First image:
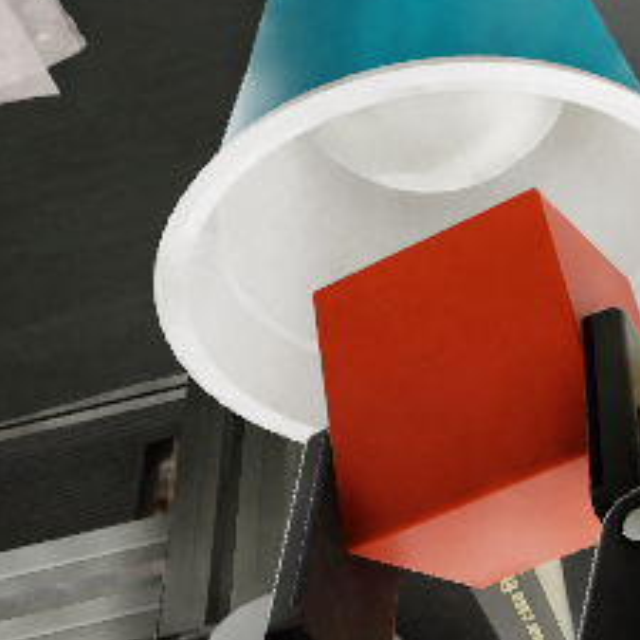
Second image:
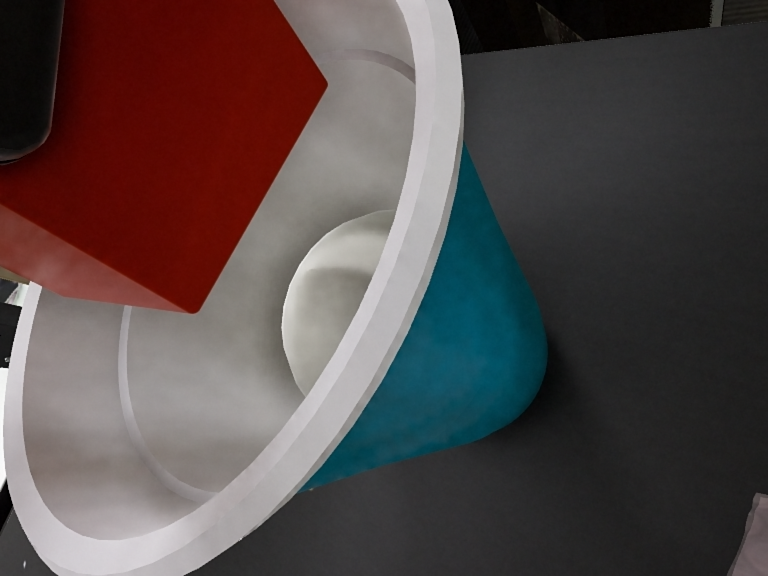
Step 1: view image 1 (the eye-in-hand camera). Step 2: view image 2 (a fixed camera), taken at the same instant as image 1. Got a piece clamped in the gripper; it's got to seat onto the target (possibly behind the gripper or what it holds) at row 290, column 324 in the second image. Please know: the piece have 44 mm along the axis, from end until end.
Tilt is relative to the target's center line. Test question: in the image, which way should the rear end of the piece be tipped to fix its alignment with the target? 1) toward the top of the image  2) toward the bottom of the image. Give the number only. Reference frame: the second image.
2
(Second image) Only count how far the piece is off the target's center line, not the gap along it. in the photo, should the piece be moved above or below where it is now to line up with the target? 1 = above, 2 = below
2
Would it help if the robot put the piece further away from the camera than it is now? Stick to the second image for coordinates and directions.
No
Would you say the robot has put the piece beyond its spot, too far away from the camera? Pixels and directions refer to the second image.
Yes
